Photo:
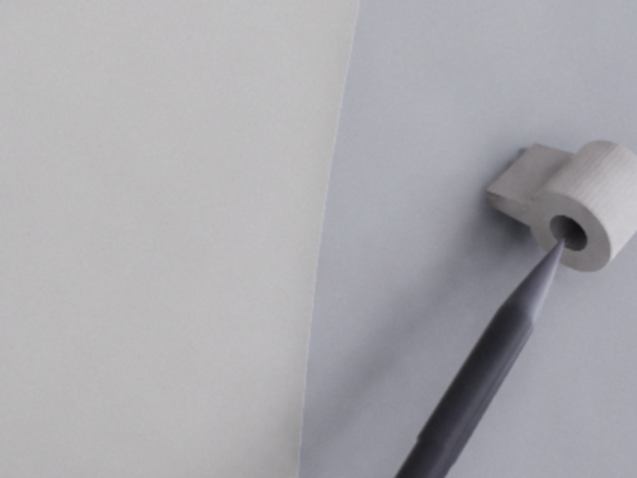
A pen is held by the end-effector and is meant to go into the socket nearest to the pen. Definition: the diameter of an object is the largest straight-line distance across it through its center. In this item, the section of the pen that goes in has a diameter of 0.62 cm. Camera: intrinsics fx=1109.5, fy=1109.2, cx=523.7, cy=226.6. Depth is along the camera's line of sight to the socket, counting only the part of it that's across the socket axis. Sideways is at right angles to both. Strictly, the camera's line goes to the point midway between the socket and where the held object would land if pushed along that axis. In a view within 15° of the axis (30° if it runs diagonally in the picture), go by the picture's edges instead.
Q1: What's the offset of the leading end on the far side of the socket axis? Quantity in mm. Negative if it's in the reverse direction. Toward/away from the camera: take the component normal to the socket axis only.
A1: 1.5
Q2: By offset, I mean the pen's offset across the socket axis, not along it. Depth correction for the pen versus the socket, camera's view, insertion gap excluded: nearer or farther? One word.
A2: nearer
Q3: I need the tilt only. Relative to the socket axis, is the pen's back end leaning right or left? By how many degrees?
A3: 8.6 degrees right
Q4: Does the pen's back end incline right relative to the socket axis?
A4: yes
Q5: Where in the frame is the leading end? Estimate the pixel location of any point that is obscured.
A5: [564, 239]
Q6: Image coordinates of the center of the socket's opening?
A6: [568, 233]
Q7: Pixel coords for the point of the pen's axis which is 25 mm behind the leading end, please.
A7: [516, 319]
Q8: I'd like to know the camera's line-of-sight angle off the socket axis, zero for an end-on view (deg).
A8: 52.3
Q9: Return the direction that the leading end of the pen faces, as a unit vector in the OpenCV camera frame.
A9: [0.42, -0.66, 0.62]
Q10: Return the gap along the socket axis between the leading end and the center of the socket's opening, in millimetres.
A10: 0.9
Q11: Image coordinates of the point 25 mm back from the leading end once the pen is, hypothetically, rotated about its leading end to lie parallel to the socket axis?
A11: [500, 309]
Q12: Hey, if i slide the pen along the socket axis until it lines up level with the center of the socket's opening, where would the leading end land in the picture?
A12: [566, 236]
